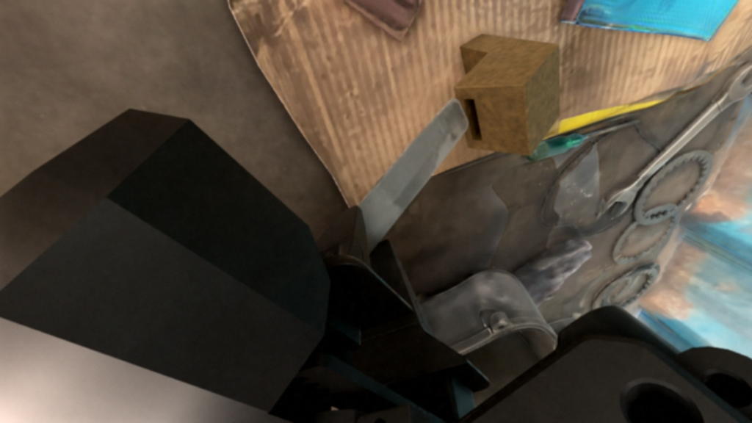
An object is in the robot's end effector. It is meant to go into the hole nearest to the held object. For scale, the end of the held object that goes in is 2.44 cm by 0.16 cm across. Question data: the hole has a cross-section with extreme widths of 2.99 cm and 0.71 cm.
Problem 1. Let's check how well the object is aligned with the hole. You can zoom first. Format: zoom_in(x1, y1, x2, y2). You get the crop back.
zoom_in(330, 40, 530, 240)
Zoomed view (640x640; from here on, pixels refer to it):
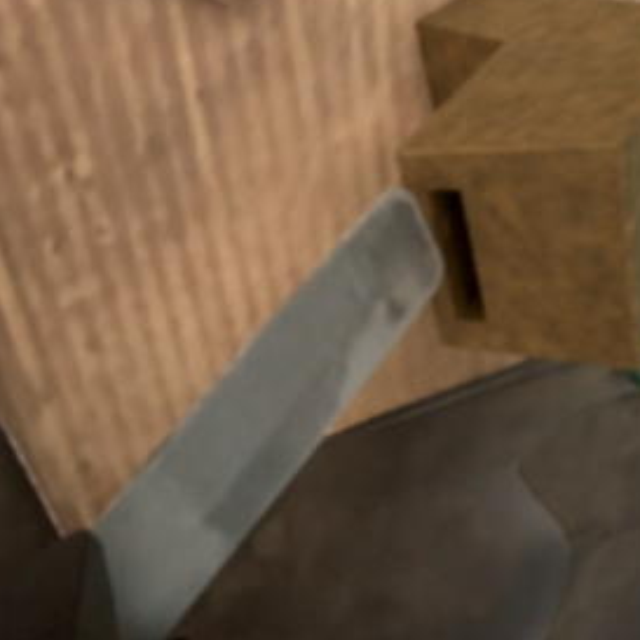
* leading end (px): (425, 226)
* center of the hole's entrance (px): (458, 258)
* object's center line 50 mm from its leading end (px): (272, 412)
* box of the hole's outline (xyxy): [426, 188, 487, 323]
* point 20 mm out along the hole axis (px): (403, 319)
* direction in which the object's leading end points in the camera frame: [0.62, -0.74, 0.25]
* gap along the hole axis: 4.0 mm
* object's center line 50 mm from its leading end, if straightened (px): (270, 390)
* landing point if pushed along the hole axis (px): (436, 214)
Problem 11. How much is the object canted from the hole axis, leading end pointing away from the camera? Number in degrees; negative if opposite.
-6
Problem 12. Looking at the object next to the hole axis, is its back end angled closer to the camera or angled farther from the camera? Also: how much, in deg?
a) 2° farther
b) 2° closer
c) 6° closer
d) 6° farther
d
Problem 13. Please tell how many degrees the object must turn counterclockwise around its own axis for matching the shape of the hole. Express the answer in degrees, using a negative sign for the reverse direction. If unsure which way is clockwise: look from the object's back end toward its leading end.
-8
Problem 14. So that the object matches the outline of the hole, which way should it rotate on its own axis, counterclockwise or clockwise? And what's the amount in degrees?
clockwise, 8°
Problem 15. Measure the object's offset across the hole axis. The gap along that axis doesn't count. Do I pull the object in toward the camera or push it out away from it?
Push it out away from the camera, 4.3 mm.
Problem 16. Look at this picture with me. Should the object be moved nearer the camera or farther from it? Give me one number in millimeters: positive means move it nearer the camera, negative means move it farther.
-4.3 mm
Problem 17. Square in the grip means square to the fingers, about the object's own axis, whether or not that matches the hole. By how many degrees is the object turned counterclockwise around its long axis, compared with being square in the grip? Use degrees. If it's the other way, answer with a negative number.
0
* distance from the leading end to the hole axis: 9.9 mm
